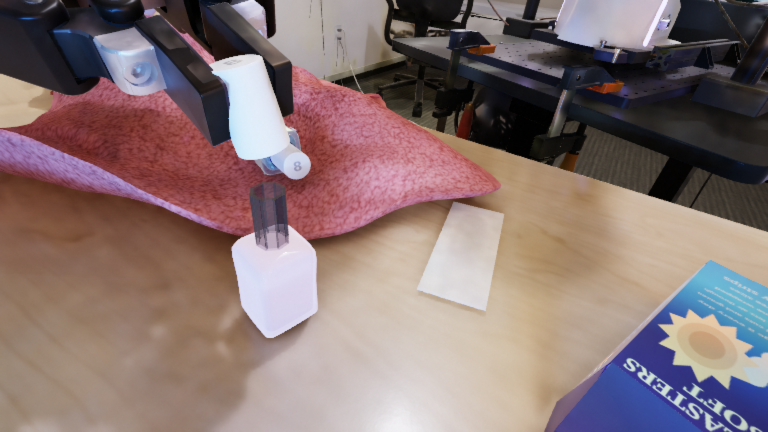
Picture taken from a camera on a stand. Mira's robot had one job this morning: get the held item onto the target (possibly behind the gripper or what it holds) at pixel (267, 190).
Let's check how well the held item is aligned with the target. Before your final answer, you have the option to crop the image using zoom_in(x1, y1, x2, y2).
zoom_in(100, 30, 350, 280)
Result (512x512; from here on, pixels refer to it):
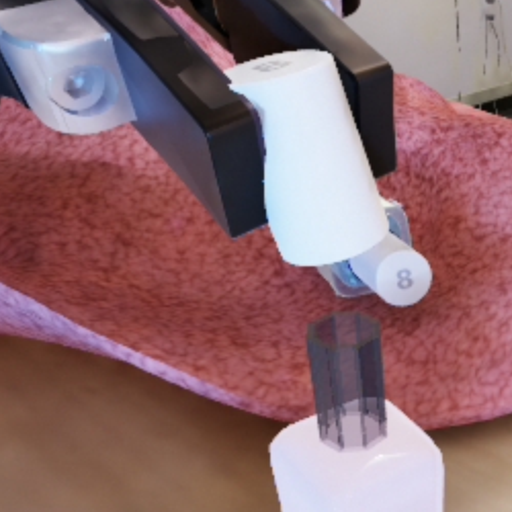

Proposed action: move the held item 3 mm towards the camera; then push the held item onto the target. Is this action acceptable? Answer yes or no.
No. That move goes the wrong way. Swing the held item's back end 13.2 degrees right, pivoting on its bottom. Move the held item 3 mm away from the camera. Then push it straight on.

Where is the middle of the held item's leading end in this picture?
(336, 239)

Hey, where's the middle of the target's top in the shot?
(343, 329)

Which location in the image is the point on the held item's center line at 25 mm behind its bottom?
(278, 83)

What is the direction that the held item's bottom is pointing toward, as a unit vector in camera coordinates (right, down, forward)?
[0.14, 0.79, 0.60]

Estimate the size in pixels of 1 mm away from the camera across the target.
2.9

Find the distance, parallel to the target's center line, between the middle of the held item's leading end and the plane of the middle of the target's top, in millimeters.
19 mm

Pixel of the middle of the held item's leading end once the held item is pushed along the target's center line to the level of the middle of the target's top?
(346, 337)

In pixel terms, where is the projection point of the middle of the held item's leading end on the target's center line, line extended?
(333, 232)
